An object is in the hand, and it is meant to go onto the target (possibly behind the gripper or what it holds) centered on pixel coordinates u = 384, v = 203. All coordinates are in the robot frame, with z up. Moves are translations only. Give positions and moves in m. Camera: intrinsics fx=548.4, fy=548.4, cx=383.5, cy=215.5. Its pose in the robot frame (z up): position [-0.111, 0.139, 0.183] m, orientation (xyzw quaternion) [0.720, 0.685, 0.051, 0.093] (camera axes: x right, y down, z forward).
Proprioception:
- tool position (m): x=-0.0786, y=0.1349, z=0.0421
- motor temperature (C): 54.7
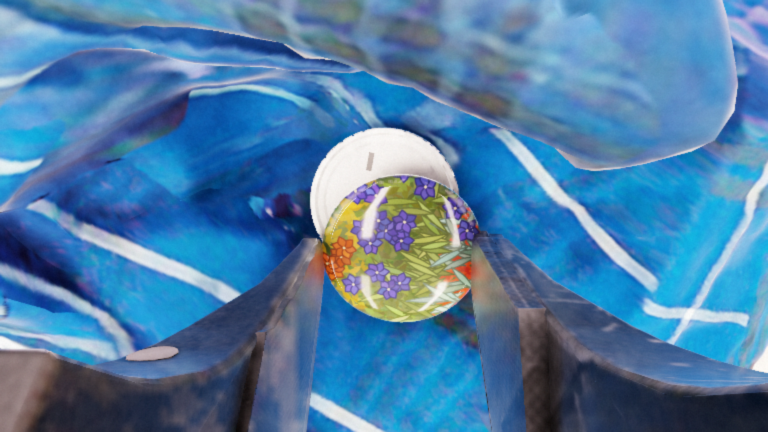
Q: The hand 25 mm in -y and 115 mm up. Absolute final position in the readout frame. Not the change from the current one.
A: x=-0.0786, y=0.1099, z=0.1571
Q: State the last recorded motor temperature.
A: 54.7 C
